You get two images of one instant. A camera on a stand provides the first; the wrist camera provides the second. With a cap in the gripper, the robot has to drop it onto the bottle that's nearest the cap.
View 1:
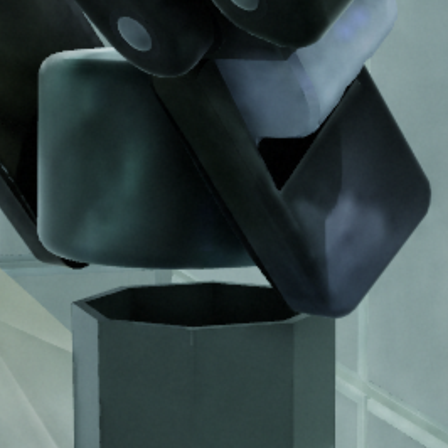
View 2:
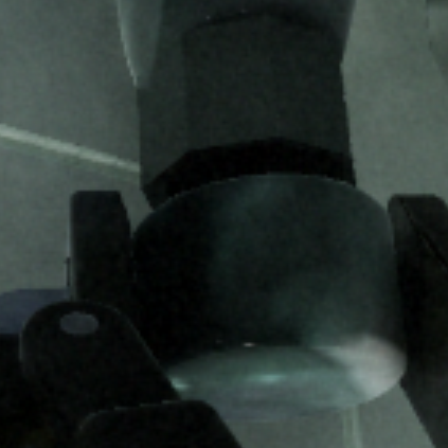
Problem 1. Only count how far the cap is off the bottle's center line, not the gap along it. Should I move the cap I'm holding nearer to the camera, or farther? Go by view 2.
I should move it farther.
